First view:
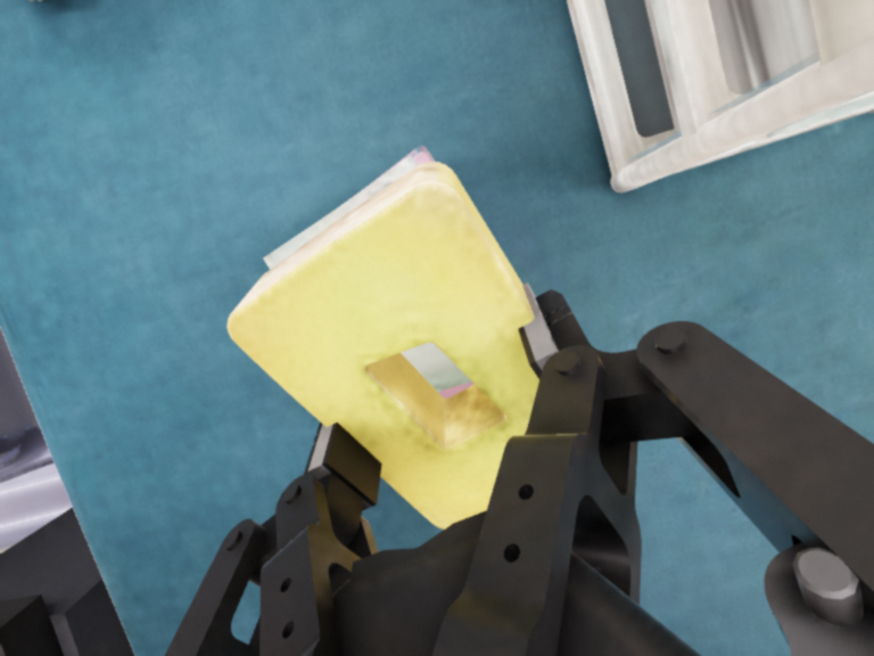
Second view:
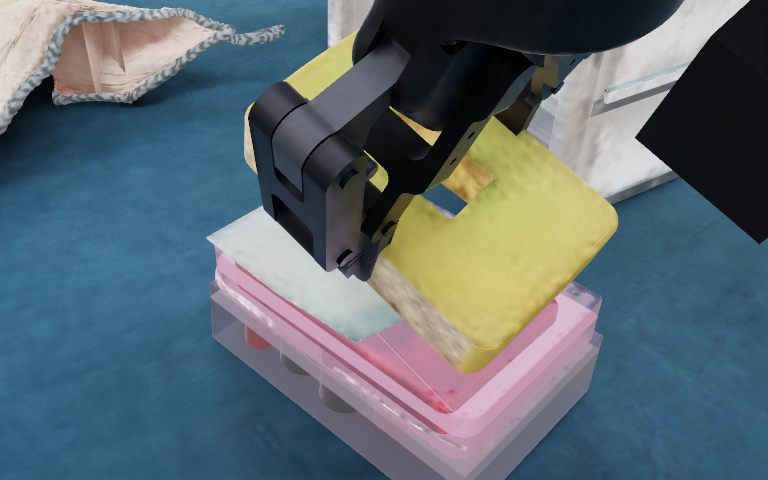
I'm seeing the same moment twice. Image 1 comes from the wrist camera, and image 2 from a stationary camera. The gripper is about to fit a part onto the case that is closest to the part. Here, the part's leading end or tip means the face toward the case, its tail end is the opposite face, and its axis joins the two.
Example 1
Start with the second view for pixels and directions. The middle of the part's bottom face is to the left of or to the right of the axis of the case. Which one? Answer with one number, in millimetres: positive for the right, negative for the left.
6

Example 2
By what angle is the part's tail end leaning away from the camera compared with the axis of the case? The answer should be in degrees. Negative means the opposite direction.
-22

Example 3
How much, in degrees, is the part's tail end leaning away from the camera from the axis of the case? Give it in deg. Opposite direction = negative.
-22

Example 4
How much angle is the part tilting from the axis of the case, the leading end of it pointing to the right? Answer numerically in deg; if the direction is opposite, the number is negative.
-8

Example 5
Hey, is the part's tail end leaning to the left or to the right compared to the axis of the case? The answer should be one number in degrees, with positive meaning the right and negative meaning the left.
8
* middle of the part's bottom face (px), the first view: [442, 354]
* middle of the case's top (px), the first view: [427, 336]
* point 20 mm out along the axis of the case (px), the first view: [425, 345]
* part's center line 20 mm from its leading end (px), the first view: [442, 394]
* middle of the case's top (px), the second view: [397, 266]
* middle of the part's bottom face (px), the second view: [418, 203]
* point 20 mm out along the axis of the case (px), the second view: [399, 224]
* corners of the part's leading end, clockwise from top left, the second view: [232, 154], [376, 52], [601, 251], [468, 385]
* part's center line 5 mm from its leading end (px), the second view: [421, 196]
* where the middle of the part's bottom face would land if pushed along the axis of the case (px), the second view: [413, 267]
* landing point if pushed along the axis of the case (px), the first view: [442, 339]
